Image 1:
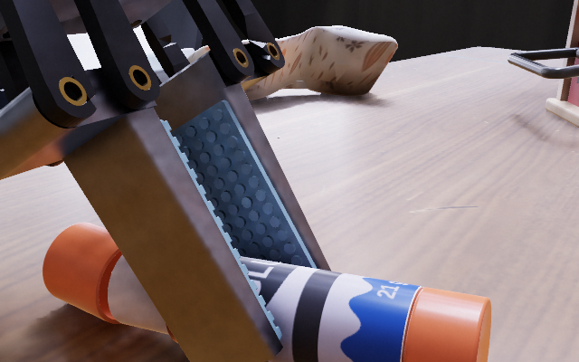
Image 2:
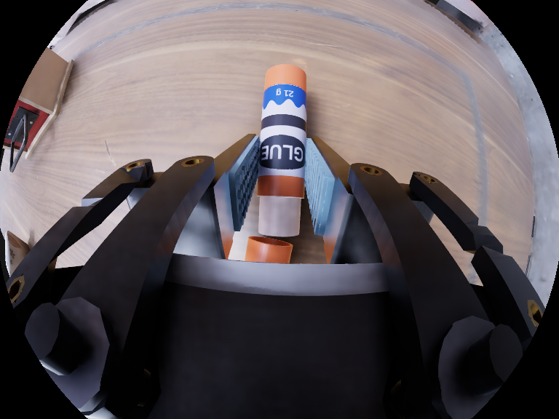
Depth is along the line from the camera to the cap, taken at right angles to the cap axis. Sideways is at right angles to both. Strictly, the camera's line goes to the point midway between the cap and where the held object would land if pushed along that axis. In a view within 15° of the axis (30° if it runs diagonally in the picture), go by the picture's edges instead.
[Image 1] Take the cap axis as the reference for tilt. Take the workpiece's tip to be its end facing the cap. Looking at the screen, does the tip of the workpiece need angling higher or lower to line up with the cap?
Higher

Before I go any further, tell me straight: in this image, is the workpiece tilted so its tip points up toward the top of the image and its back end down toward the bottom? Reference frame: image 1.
No

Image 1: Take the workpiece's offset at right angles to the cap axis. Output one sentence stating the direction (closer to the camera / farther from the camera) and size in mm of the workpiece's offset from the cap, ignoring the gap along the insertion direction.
The workpiece is 5 mm closer to the camera.

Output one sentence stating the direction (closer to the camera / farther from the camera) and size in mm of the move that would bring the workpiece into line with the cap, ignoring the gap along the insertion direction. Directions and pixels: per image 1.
Move it 5 mm farther from the camera.

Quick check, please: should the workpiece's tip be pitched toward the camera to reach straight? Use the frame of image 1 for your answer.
No

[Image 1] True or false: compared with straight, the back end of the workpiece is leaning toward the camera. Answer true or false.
false

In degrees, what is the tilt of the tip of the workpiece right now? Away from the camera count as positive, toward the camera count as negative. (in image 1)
-3.7°
